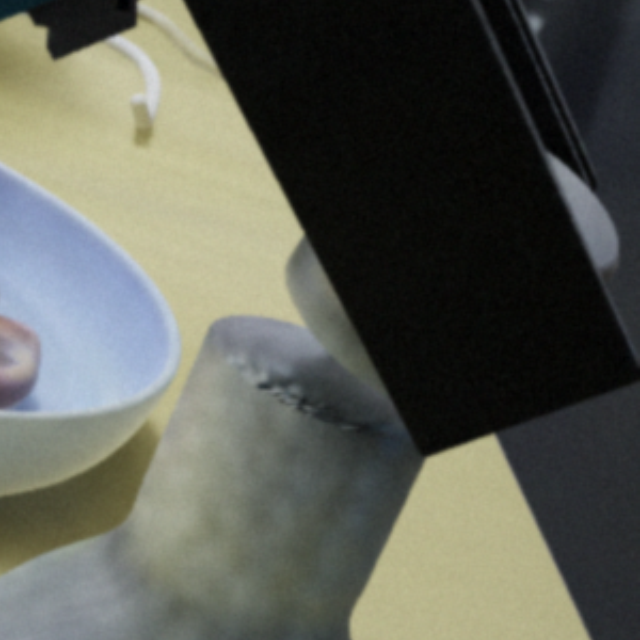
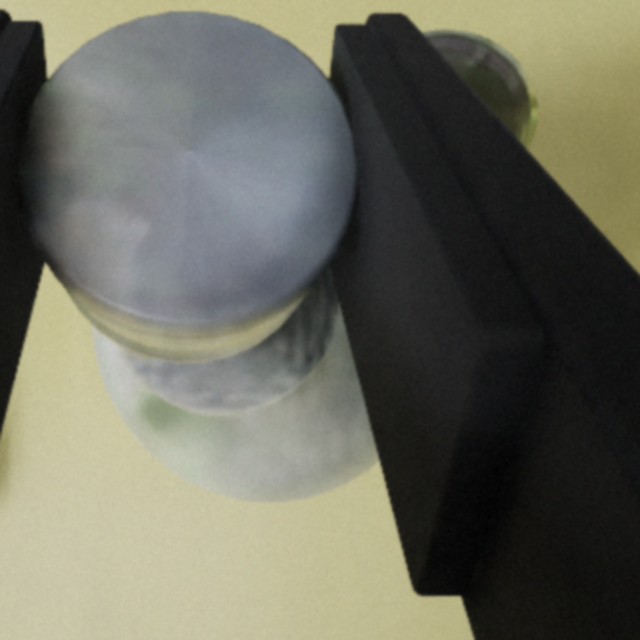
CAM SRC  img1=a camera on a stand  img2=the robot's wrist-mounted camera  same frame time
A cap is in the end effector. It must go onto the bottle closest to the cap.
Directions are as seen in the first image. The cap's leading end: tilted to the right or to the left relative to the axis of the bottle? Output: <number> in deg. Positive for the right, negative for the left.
-10

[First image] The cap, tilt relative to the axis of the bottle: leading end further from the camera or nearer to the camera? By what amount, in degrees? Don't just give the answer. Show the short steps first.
If it were straight, the cap would be seen about 72° from end-on
It's seen about 64° from end-on
Its back end leans 72 - 64 = 8° nearer to the camera, so its leading end points further from the camera
=> further, 8°

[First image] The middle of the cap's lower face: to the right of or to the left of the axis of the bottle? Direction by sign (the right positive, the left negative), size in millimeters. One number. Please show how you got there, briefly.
Leading end at [395, 338], bottle at [324, 377]
Gap along the axis ≈ 5.9 mm
Pushed straight on, it lands at [374, 385]
Its miss has a component of 48.8 px to the right
Scale that way ≈ 9.29 px/mm
Offset = 48.8 / 9.29 = 5.3 mm
=> 5.3

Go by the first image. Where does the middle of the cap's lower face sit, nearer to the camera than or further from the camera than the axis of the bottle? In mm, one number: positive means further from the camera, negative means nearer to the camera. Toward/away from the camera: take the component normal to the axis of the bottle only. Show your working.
Leading end at [395, 338], bottle at [324, 377]
Gap along the axis ≈ 5.9 mm
Pushed straight on, it lands at [374, 385]
Its miss has a component of 12.8 px further from the camera
Scale that way ≈ 3.05 px/mm
Offset = 12.8 / 3.05 = 4.2 mm
=> 4.2
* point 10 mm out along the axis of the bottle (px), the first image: [360, 296]
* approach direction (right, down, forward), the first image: [-0.34, 0.86, 0.38]
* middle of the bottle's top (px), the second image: [218, 287]
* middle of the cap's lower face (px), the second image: [187, 225]
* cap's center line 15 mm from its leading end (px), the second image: [188, 180]
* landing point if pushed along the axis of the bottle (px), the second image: [196, 233]

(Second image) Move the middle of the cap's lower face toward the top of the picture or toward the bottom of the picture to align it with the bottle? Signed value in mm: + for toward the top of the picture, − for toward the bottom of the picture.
-6.2

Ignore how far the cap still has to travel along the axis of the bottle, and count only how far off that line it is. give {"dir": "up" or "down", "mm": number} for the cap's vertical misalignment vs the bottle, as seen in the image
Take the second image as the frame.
{"dir": "up", "mm": 6.2}
